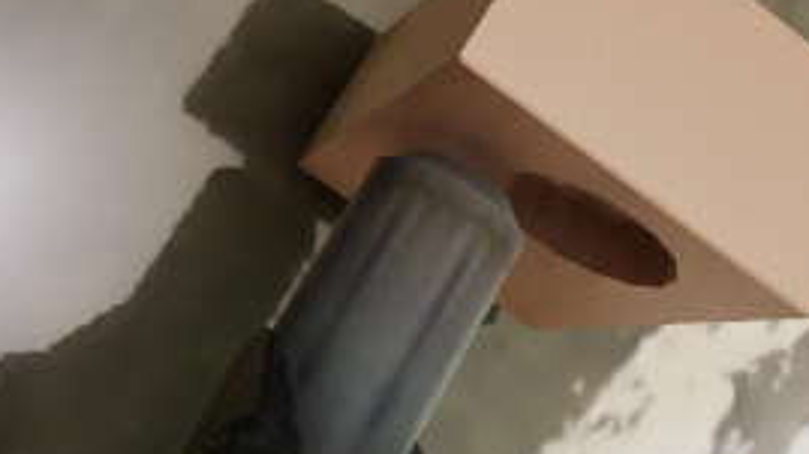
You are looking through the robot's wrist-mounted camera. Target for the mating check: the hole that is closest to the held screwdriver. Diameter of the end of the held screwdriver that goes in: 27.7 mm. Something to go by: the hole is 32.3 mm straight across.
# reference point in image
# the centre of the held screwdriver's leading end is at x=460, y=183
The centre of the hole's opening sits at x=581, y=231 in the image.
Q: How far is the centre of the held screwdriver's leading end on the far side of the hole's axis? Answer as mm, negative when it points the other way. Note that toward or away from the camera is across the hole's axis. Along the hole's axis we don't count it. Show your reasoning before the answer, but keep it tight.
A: Leading end at x=460, y=183, hole at x=581, y=231
Gap along the axis ≈ 2.6 mm
Pushed straight in, it lands at x=468, y=170
Its miss has a component of 3.4 px away from the camera
Scale that way ≈ 2.15 px/mm
Offset = 3.4 / 2.15 = 1.6 mm
Answer: 1.6
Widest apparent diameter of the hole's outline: 206 px
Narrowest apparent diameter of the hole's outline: 70 px
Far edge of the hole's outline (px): x=560, y=256
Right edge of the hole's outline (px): x=674, y=283
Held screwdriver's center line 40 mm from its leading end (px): x=331, y=396
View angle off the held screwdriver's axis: 71 degrees
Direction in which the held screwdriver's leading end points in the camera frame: [0.52, -0.81, 0.26]
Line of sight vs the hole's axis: 70 degrees
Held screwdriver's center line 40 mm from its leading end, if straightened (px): x=331, y=396
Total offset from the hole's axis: 20.3 mm
